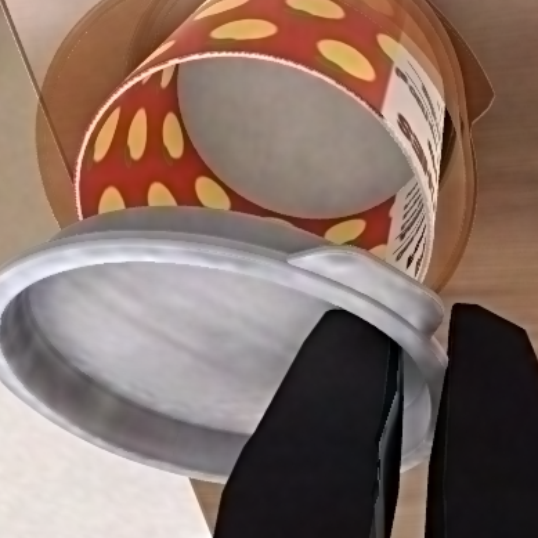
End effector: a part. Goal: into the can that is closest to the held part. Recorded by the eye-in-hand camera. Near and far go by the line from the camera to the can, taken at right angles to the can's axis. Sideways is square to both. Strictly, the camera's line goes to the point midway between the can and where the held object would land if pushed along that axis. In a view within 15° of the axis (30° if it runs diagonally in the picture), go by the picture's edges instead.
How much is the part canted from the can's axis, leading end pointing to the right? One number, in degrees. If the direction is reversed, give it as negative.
-8

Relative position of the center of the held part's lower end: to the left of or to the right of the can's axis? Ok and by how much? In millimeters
Right, 4.4 mm

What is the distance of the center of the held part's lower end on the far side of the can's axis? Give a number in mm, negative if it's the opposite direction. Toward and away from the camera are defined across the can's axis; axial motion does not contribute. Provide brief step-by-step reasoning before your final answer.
Leading end at [232, 337], can at [250, 226]
Gap along the axis ≈ 24.3 mm
Pushed straight in, it lands at [269, 247]
Its miss has a component of 12.2 px further from the camera
Scale that way ≈ 4.83 px/mm
Offset = 12.2 / 4.83 = 2.5 mm
Final answer: 2.5

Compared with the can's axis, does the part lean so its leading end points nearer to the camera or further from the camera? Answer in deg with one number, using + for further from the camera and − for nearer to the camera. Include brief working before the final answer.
If it were straight, the part would be seen about 42° from end-on
It's seen about 60° from end-on
Its tail end leans 60 - 42 = 18° further from the camera, so its leading end points nearer to the camera
Final answer: -18

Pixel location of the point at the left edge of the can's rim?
[82, 154]

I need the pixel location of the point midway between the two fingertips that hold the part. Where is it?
[425, 355]

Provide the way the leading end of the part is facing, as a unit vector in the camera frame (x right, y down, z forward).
[0.11, -0.76, 0.64]

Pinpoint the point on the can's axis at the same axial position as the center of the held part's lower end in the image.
[210, 313]

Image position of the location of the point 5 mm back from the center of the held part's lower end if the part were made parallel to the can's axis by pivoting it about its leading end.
[223, 359]
